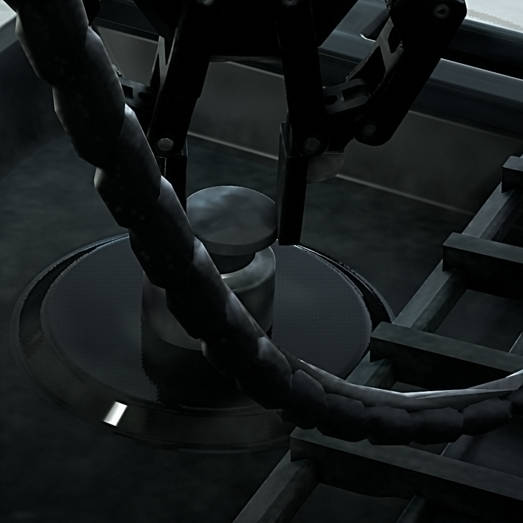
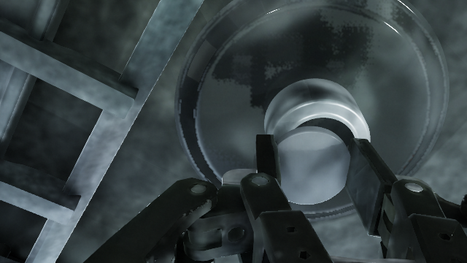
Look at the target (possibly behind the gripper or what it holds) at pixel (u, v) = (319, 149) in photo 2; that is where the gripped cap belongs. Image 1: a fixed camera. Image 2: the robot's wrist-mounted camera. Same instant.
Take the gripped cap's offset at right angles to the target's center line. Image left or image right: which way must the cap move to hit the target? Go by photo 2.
Image right
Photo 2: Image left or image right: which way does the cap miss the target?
Image left
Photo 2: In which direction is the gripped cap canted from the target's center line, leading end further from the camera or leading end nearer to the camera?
Further
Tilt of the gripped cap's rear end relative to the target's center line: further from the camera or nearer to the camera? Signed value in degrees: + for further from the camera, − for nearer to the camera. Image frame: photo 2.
-3
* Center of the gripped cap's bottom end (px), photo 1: (229, 227)
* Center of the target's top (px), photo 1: (210, 250)
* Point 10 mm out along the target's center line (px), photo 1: (212, 225)
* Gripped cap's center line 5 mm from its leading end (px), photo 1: (230, 215)
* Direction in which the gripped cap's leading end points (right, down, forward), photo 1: [-0.06, 0.81, 0.59]
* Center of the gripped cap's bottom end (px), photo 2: (307, 163)
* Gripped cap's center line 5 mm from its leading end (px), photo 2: (309, 169)
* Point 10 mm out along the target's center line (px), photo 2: (323, 162)
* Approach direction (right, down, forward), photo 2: [0.03, -0.47, 0.88]
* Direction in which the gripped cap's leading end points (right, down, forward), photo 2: [0.02, -0.42, 0.91]
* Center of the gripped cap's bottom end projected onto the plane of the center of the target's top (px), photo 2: (304, 153)
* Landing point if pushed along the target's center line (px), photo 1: (228, 246)
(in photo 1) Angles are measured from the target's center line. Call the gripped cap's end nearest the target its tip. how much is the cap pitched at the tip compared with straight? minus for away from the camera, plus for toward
-4°
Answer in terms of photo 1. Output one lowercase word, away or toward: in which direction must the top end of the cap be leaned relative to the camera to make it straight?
away
